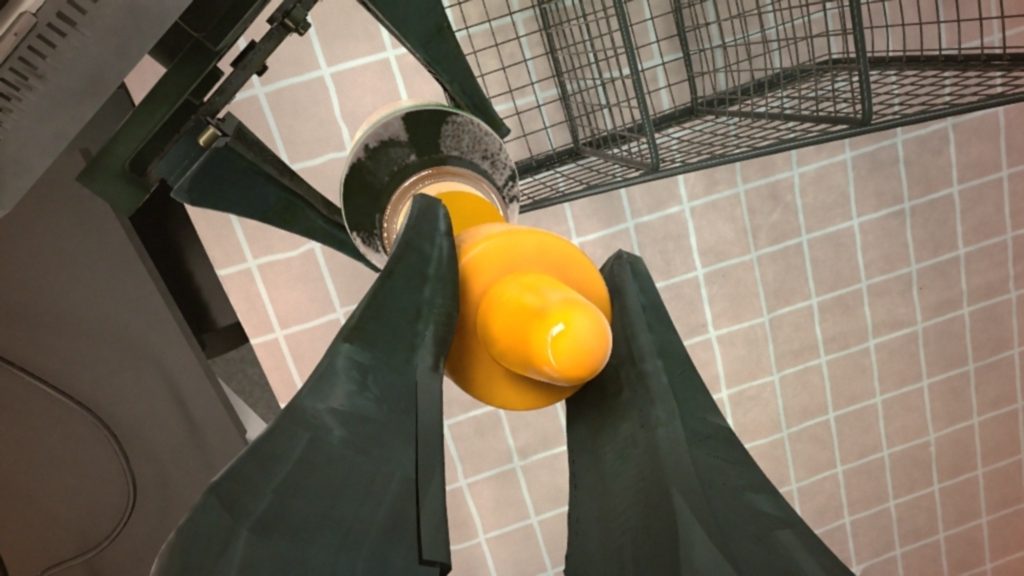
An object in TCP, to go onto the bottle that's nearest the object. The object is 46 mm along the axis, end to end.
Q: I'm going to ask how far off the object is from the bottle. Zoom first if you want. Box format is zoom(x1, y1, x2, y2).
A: zoom(300, 100, 750, 550)
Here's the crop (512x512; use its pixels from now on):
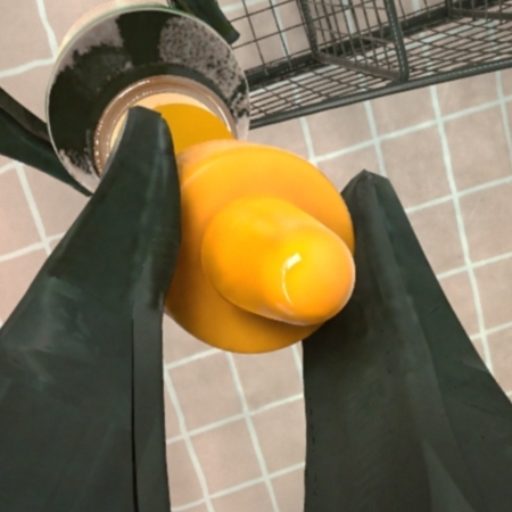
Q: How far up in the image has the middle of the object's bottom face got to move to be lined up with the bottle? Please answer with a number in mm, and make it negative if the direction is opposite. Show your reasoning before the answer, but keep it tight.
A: Leading end at (226, 237), bottle at (177, 166)
Gap along the axis ≈ 33.9 mm
Pushed straight on, it lands at (199, 188)
Its miss has a component of 22.2 px down in the image
Scale that way ≈ 4.89 px/mm
Offset = 22.2 / 4.89 = 4.5 mm
So: 4.5
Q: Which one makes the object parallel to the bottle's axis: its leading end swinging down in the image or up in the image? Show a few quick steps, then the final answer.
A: Leading end at (226, 237)
30 mm back along its center line: (276, 262)
If it were straight, that would be at (264, 304)
The difference has a component of 39.7 px up in the image
At about 7.3 px/mm, that's 39.7 / 7.3 = 5.4 mm
Its tail end leans asin(5.4 / 30) = 10° that way, so its leading end points down in the image
So: Up
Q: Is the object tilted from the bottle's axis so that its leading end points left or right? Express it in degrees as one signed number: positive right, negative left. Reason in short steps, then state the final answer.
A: Leading end at (226, 237)
30 mm back along its center line: (276, 262)
If it were straight, that would be at (264, 304)
The difference has a component of 12.7 px right
At about 7.59 px/mm, that's 12.7 / 7.59 = 1.7 mm
Its tail end leans asin(1.7 / 30) = 3° that way, so its leading end points left
So: -3
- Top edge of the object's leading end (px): (222, 139)
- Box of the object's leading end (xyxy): [129, 139, 319, 333]
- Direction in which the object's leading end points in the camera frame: [-0.23, -0.08, 0.97]
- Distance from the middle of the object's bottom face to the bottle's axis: 6.2 mm
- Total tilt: 11°
